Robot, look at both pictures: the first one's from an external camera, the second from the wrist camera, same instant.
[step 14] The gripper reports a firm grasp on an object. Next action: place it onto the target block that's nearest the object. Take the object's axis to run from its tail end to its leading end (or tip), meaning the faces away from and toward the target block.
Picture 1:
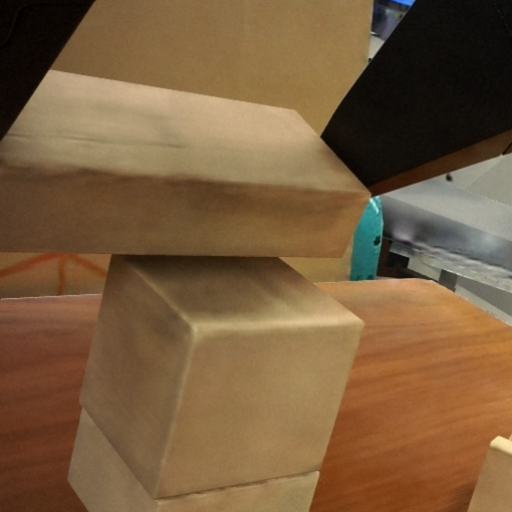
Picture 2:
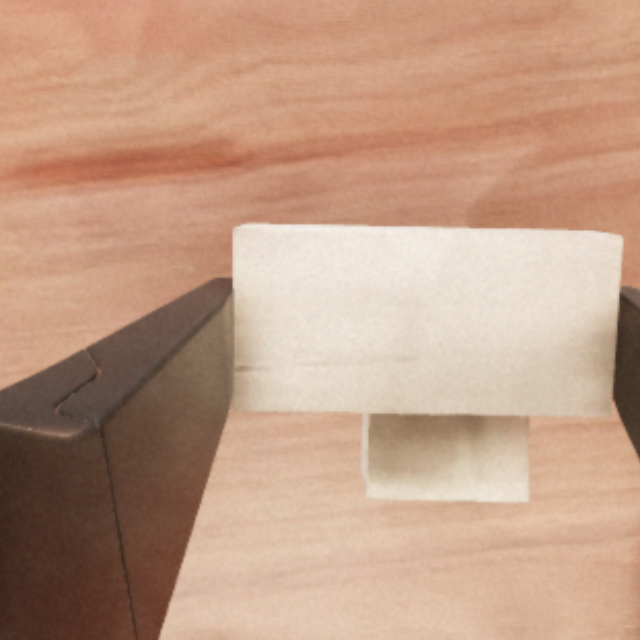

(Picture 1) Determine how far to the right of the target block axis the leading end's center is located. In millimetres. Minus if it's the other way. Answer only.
-16

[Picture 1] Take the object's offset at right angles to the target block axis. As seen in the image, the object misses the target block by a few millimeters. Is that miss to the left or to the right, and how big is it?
To the left, 16 mm

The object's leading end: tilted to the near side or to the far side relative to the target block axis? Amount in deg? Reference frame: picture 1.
Far side, 12°

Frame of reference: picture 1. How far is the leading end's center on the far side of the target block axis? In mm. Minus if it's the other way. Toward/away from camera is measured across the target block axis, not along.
+13

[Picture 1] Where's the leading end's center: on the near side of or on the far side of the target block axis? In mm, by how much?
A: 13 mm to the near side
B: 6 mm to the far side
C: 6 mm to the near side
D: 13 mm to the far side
D

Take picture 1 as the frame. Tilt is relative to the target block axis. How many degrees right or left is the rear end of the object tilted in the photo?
7° right.

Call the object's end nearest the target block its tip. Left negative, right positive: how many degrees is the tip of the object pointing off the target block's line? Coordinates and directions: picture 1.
-7°
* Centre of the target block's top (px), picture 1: [240, 284]
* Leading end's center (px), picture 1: [153, 204]
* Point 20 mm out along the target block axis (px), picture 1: [271, 166]
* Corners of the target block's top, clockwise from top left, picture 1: [107, 245], [272, 251], [369, 322], [197, 329]
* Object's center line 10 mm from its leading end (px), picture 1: [172, 153]
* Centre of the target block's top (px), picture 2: [449, 419]
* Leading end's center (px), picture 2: [417, 309]
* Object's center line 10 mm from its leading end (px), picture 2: [423, 320]
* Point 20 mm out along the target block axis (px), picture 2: [470, 432]
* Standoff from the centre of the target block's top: 6 mm
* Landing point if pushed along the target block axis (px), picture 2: [413, 311]
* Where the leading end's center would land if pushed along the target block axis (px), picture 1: [145, 236]
